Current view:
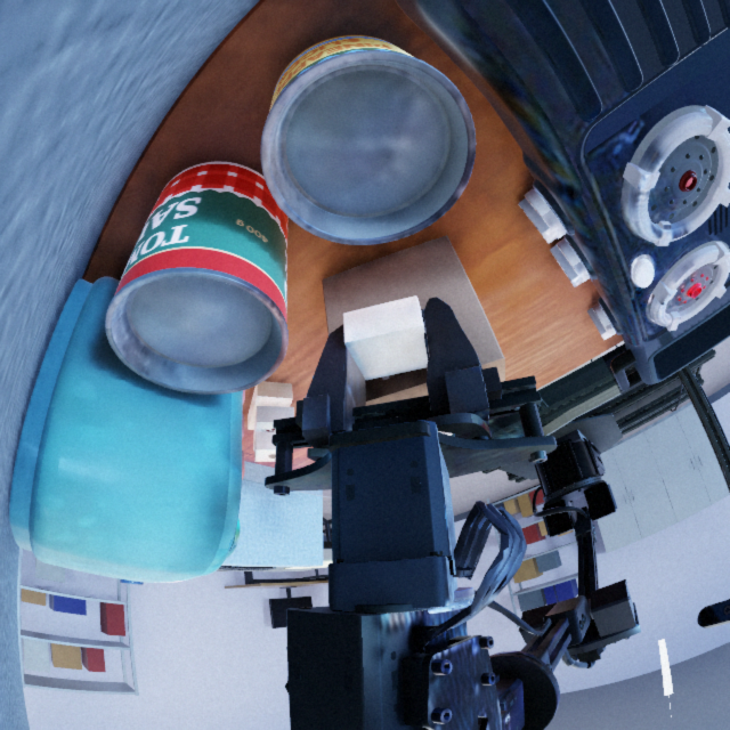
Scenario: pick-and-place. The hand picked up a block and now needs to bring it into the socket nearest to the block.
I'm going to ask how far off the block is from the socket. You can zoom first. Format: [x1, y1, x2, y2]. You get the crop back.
[310, 250, 510, 450]
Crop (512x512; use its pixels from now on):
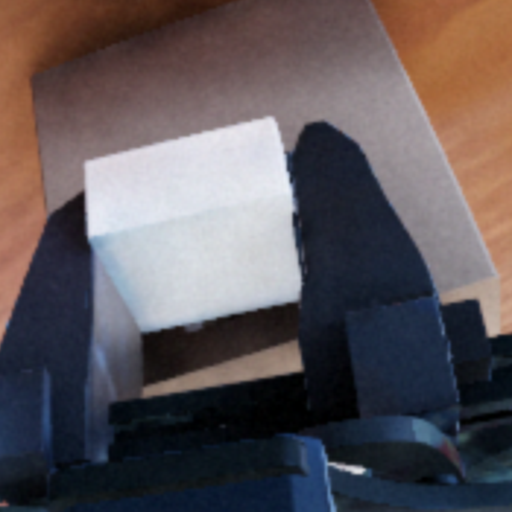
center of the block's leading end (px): [223, 278]
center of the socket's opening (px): [262, 267]
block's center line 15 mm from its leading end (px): [203, 229]
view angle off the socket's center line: 34°
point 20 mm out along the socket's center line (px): [234, 203]
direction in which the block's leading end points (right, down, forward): [0.28, 0.52, 0.81]
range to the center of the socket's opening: 16.9 cm
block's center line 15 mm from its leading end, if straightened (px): [199, 232]
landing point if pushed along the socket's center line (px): [226, 284]

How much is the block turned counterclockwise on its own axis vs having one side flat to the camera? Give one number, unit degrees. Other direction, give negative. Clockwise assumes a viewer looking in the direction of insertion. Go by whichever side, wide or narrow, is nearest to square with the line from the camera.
-11

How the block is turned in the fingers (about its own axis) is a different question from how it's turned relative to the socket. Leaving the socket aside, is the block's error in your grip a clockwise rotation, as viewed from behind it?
No

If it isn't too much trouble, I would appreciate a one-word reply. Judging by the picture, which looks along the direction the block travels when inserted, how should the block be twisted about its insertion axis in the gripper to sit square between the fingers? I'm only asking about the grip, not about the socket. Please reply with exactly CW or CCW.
CW

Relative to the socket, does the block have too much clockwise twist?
Yes.

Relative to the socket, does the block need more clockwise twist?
No.
